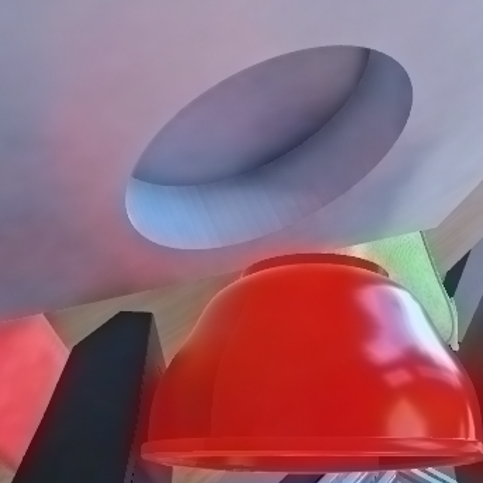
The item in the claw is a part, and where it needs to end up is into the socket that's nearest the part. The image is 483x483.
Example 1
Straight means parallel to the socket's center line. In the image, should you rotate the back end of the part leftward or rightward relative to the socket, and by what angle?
Rightward, 25.2°
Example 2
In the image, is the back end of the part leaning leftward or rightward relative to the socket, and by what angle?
Leftward, 25.2°
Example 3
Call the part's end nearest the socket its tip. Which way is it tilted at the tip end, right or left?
right
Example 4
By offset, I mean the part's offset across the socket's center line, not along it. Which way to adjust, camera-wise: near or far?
Near.
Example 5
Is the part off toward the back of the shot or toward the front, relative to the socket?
Toward the back
